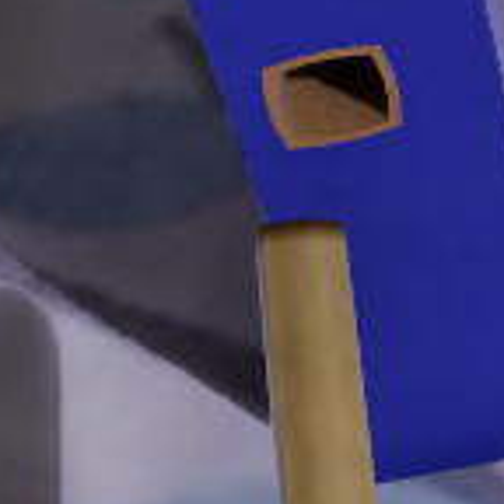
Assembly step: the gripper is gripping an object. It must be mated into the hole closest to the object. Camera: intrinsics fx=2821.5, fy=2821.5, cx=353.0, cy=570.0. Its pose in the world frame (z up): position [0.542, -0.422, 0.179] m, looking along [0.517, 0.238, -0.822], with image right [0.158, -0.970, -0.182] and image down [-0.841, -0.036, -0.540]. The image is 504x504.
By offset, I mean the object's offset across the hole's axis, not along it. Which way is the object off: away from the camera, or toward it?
away

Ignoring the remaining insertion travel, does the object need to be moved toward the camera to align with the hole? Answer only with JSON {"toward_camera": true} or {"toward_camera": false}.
{"toward_camera": true}

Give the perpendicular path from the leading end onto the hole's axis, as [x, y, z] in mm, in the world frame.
[0.9, -3.5, 3.2]

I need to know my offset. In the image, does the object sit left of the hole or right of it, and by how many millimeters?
Left of it, 3 mm

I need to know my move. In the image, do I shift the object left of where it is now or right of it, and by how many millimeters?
Right of it, 3 mm

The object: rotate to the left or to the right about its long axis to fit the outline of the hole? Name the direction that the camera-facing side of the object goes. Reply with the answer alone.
Left

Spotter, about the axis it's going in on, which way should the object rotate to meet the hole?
Counterclockwise

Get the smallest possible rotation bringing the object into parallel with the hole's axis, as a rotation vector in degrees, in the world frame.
[0, -1, 0]

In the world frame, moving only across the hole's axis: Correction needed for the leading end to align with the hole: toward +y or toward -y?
-y

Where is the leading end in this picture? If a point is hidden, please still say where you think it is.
(300, 241)

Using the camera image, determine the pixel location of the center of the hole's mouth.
(332, 98)

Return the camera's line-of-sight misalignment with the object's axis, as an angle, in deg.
48°

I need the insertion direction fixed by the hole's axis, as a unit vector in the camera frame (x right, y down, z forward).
[-0.09, -0.82, 0.56]

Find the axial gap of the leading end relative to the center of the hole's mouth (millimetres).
9 mm

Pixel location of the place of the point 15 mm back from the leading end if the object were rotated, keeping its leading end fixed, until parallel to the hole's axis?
(320, 425)

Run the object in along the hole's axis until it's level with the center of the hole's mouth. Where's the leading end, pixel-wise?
(289, 140)
